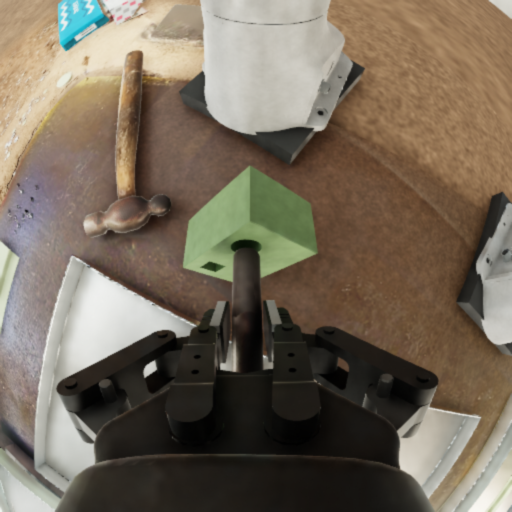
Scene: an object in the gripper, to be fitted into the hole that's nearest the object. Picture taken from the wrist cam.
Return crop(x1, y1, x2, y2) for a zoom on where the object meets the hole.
crop(180, 230, 310, 360)
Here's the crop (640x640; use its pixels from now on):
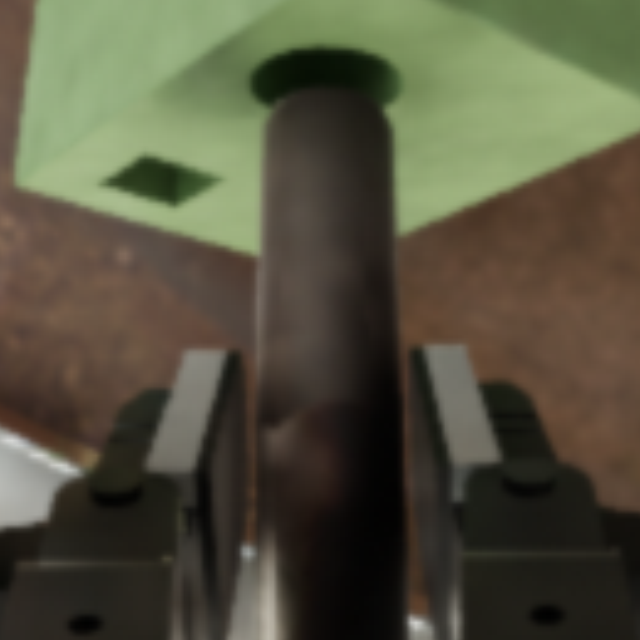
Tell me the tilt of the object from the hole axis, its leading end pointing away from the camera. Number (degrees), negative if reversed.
+0.6
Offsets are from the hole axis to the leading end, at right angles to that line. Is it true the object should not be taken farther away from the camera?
Yes
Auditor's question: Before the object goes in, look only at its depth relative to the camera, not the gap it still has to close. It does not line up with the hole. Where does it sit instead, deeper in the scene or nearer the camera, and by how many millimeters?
Deeper in the scene, 3.4 mm
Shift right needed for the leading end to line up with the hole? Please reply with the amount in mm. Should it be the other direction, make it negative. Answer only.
-0.2
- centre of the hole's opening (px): [326, 85]
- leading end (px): [327, 112]
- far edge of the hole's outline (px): [325, 120]
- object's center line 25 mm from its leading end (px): [328, 284]
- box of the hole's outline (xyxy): [249, 46, 402, 120]
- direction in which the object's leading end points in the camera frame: [-0.02, -0.89, 0.45]
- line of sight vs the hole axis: 61.7°
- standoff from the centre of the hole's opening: 2.5 mm
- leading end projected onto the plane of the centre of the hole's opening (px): [327, 97]
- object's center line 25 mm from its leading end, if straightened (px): [327, 285]
